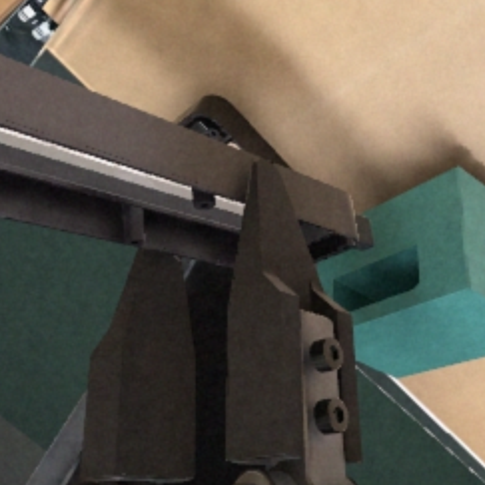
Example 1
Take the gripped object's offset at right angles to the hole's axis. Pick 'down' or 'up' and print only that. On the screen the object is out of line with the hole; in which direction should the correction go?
down

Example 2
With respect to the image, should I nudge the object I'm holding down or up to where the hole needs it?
down

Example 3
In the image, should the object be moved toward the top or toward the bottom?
Bottom

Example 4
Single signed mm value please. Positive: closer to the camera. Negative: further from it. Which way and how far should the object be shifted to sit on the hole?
-3.3

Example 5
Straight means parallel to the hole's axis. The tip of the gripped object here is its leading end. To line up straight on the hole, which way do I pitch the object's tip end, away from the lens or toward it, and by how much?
Toward the lens, 15°

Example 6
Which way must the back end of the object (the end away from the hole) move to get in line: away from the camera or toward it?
Away from the camera

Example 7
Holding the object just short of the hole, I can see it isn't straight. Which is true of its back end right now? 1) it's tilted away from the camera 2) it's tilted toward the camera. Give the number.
2

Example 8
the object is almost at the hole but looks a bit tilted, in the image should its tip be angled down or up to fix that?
its tip should be angled down.

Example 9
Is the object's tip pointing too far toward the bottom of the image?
No
